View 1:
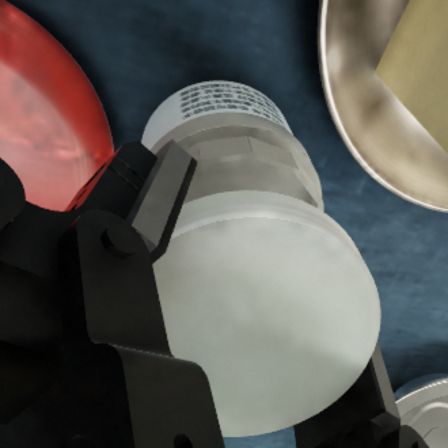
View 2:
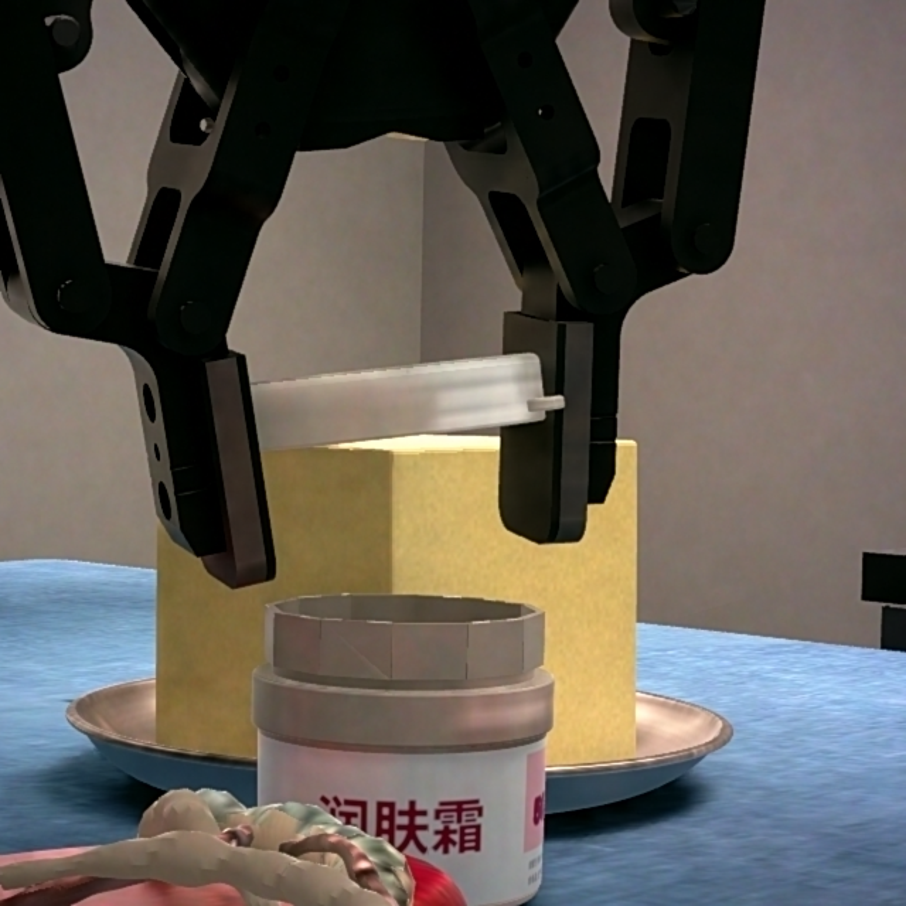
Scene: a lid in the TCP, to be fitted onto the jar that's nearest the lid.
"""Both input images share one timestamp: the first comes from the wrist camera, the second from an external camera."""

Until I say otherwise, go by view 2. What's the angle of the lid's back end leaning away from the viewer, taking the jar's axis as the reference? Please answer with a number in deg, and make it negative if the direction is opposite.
1

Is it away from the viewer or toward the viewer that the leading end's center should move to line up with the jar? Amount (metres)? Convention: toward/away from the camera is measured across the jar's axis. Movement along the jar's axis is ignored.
away, 0.0011 m

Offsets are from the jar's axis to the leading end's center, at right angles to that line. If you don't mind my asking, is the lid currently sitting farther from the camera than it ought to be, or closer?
closer

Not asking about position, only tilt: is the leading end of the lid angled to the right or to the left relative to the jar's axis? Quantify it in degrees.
right, 7°

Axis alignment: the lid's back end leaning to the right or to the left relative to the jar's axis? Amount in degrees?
left, 7°

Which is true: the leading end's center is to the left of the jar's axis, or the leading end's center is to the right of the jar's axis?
left

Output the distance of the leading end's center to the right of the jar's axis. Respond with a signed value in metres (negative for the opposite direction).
-0.0032
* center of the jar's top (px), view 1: (236, 235)
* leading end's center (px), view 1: (242, 306)
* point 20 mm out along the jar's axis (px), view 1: (247, 287)
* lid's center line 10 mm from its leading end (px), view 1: (247, 337)
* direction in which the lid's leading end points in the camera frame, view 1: [-0.14, -0.47, 0.87]
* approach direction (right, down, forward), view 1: [-0.18, -0.57, 0.80]
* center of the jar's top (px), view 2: (403, 607)
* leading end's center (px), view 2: (387, 435)
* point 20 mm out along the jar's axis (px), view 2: (406, 486)
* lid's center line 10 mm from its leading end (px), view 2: (380, 375)
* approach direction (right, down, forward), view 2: [-0.02, 1.00, 0.04]
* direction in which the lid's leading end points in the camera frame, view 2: [0.11, 0.99, 0.03]
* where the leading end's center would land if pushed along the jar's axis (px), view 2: (384, 607)
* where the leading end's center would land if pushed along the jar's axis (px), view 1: (226, 228)

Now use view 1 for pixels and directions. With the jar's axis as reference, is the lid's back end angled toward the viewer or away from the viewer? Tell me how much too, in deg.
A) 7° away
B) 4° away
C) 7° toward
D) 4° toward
C

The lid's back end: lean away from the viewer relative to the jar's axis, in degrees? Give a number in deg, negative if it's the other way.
-7
